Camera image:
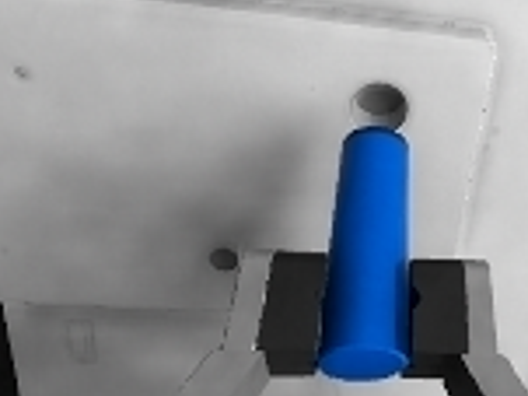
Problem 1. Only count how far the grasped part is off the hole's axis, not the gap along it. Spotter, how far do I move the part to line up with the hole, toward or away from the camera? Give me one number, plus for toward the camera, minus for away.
-4.8 mm
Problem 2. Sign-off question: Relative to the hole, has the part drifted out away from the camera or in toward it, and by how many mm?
In toward the camera, 4.8 mm
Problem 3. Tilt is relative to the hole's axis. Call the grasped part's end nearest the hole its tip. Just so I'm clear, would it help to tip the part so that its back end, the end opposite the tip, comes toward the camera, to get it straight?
Yes
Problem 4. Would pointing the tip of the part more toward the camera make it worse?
Yes
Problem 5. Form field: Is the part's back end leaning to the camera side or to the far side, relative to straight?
The back end leans 21.1° to the far side.
